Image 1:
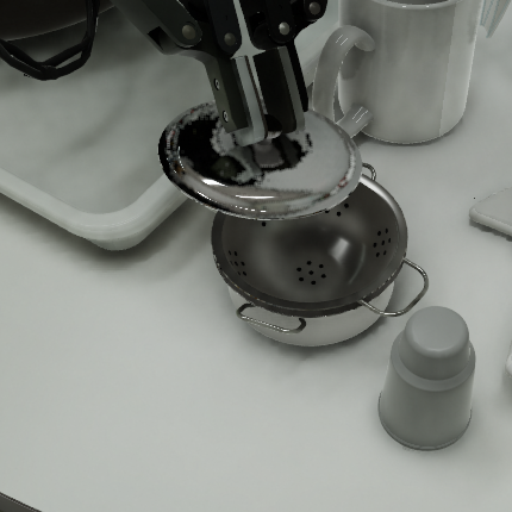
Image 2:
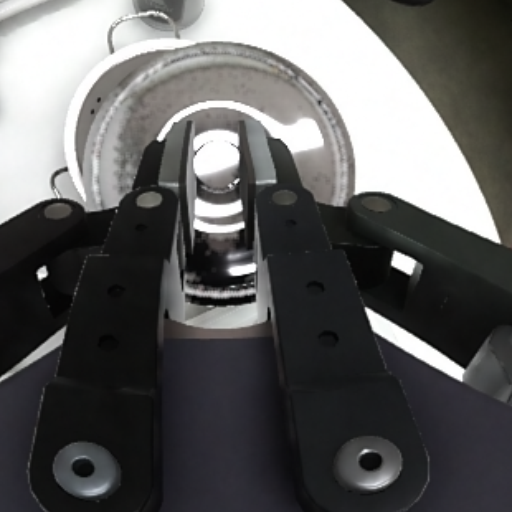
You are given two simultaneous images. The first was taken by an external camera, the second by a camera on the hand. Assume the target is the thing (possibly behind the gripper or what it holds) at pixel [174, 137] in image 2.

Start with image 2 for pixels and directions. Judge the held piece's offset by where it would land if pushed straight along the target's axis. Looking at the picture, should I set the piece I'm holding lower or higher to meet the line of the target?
higher
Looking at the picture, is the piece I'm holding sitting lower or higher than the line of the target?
lower
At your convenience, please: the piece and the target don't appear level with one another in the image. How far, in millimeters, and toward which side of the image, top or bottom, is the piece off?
Toward the bottom, 21 mm
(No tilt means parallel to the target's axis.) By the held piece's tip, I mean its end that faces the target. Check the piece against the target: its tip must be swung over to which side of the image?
Left
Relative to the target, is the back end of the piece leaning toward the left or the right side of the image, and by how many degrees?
Toward the left side, 10 degrees
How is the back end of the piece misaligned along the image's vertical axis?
Tilted down
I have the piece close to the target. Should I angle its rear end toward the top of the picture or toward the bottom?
Top
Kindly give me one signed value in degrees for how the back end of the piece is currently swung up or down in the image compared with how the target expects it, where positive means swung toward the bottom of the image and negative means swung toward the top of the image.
+4°
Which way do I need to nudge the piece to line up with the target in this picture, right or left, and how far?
Left, 14 mm
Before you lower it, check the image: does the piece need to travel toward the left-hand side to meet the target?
Yes
